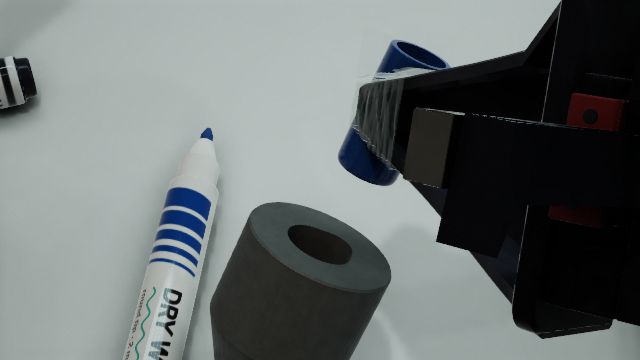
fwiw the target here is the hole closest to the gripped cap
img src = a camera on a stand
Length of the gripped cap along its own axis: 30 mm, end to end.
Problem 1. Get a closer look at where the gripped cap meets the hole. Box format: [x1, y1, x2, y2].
[160, 10, 470, 320]
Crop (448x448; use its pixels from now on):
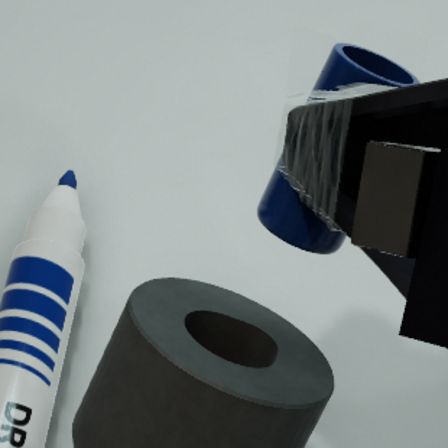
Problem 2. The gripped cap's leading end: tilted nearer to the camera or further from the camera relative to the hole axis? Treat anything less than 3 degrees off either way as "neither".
neither
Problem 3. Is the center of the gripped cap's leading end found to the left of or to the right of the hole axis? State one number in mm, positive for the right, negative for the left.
2
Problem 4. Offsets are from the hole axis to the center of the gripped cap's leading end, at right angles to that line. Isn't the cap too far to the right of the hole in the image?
Yes
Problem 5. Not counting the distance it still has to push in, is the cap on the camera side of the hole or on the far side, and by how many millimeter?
On the far side, 5 mm.
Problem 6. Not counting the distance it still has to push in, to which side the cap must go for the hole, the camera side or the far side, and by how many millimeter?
To the camera side, 5 mm.
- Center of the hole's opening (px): (233, 338)
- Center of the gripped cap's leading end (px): (299, 231)
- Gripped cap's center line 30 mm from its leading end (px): (379, 68)
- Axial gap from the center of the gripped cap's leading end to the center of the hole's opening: 20 mm
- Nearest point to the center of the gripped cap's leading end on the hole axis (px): (283, 236)
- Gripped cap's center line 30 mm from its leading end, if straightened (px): (380, 68)
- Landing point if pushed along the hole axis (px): (250, 331)
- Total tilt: 0.2 degrees
